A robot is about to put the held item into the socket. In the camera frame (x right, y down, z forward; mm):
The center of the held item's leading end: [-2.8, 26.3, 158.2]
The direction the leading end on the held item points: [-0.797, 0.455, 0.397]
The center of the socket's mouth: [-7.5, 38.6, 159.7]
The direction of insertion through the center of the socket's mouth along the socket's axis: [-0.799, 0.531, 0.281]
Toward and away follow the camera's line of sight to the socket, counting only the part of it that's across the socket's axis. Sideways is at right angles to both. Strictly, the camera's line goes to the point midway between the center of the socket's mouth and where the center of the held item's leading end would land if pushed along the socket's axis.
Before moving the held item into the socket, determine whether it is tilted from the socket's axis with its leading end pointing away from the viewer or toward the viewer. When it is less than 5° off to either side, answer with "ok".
Away

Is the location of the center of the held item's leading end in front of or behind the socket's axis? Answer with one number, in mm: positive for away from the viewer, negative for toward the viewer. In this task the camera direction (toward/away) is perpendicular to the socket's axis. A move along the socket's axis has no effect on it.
0.3

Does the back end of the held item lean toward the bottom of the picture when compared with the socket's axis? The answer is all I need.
Yes

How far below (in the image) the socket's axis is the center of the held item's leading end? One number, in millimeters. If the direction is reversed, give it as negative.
-7.8
